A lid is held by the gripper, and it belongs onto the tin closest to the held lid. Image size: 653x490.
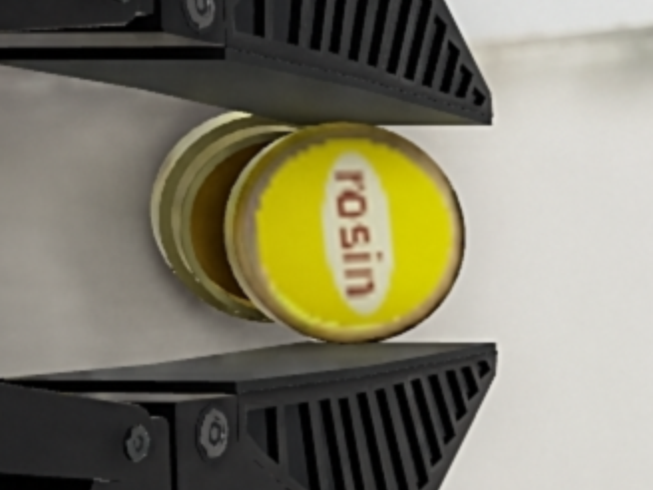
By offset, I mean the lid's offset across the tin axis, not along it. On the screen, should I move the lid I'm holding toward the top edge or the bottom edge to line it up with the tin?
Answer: top
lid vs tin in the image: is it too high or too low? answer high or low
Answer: low
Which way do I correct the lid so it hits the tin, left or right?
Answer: left
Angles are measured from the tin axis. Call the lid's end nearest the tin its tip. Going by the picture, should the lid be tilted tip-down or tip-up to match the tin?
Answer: tip-up
